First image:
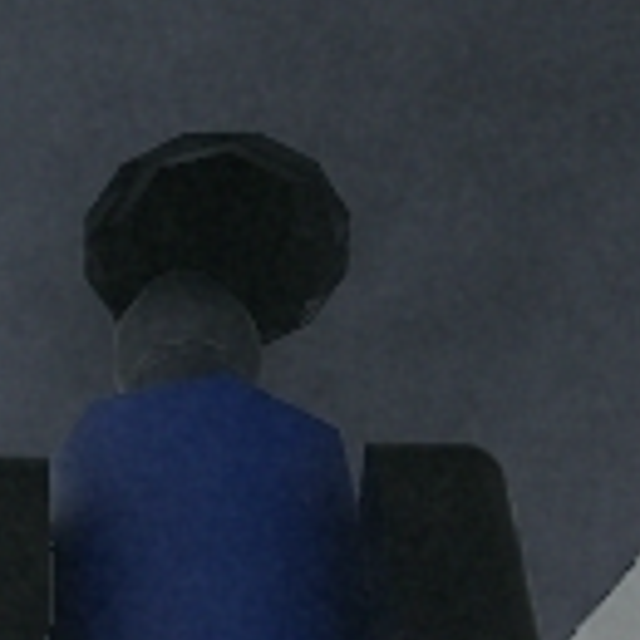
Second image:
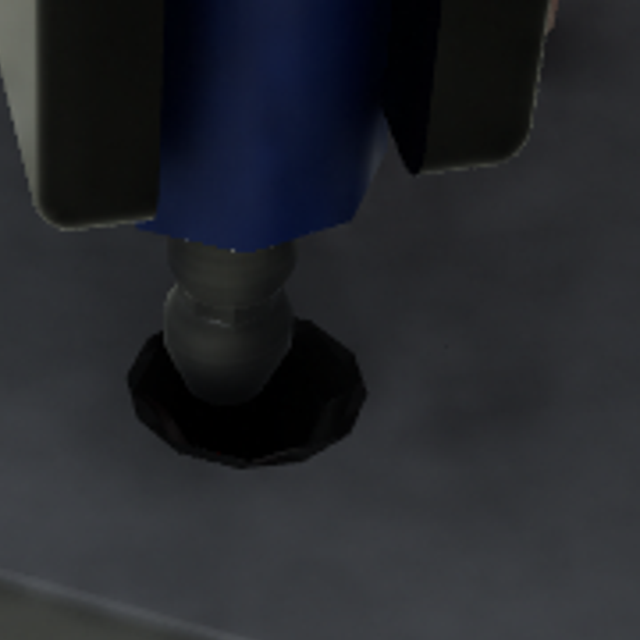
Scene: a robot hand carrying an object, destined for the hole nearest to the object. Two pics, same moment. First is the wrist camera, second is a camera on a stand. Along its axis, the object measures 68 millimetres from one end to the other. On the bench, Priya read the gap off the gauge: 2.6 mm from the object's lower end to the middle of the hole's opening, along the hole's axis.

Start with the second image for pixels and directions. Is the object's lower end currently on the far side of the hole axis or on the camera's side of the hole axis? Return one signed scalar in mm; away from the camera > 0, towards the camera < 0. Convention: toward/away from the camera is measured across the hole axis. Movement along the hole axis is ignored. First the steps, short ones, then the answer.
The second image: leading end at [224, 381], hole at [246, 385]
The first image: leading end at [183, 303], hole at [216, 245]
Let g be the gap along the axis, d the offset away from the second image's camera, and s the offset to the right in the second image
s ≈ -1.4 mm
In the second image it looks 0.2 mm out along the axis: 0.73 g + 0.68 d = 0.2
In the first image it looks 3.0 mm out along the axis: 0.56 g - 0.76 d + 0.33 s = 3.0
Solving: g = 2.7 mm, d = -2.6 mm
So: -2.6
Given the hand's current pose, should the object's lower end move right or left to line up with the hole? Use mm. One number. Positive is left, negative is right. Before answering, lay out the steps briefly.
Leading end at [224, 381], hole at [246, 385]
Gap along the axis ≈ 2.6 mm
Pushed straight in, it lands at [222, 411]
Its miss has a component of 21.6 px left
Scale that way ≈ 15.66 px/mm
Offset = 21.6 / 15.66 = 1.4 mm
So: -1.4
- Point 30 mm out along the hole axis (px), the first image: [262, 599]
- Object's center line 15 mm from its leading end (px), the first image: [194, 470]
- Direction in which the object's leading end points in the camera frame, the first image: [0.01, -0.46, 0.89]
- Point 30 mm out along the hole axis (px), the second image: [283, 7]
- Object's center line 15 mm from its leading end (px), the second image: [234, 200]
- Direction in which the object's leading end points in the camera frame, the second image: [0.11, 0.67, 0.74]
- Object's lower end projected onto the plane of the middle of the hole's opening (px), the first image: [180, 276]
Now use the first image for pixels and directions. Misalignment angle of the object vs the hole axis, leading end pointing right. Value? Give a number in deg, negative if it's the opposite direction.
1
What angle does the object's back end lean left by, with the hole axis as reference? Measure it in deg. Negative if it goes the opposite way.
1
